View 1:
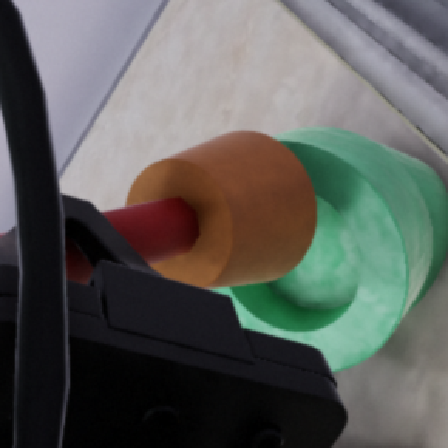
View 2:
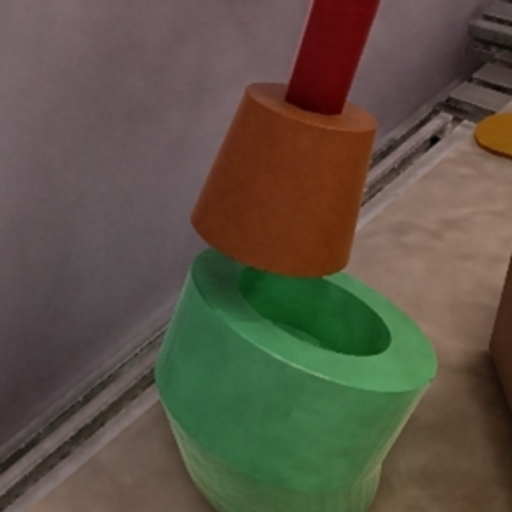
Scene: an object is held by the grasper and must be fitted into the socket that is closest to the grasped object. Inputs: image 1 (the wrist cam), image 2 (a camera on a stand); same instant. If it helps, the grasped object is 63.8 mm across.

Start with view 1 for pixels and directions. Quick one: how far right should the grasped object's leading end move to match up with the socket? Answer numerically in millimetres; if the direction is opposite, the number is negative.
8.5
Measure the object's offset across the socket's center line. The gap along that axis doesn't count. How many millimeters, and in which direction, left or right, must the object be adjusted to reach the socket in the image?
8.5 mm, right
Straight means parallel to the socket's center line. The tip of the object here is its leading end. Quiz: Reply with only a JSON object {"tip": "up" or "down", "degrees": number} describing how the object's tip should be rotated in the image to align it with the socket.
{"tip": "up", "degrees": 5}
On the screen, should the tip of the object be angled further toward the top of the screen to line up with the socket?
Yes
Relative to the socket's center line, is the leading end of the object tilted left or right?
Right
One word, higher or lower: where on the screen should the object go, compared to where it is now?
lower
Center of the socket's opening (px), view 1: [285, 258]
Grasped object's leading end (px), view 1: [245, 206]
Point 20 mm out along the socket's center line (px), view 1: [267, 271]
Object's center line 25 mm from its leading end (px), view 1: [214, 214]
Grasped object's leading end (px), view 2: [269, 233]
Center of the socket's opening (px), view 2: [313, 306]
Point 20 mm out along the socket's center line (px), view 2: [333, 264]
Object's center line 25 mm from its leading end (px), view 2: [288, 175]
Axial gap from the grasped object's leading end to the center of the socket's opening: 24.9 mm
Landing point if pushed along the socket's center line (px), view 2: [246, 287]
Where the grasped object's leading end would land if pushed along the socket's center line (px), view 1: [269, 194]
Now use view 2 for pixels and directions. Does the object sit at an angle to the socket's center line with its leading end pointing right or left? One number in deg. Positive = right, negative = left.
4
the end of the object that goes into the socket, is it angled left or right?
right
